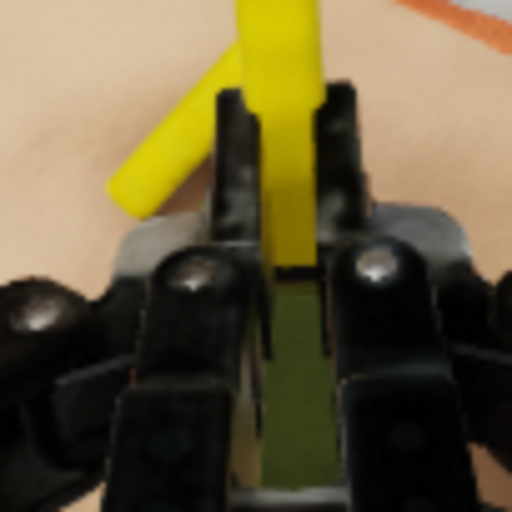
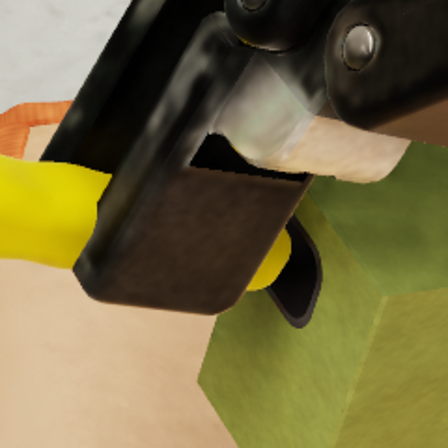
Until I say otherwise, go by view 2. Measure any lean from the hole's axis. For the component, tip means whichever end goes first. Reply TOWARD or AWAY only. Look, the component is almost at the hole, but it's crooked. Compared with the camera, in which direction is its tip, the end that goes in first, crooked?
AWAY

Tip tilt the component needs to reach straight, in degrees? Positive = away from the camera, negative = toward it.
-11°

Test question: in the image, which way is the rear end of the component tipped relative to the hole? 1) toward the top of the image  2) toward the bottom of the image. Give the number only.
1

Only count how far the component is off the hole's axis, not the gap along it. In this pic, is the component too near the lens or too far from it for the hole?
Too near

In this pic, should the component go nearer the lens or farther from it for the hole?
Farther

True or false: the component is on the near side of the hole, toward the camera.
True

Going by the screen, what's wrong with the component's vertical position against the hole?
It's high
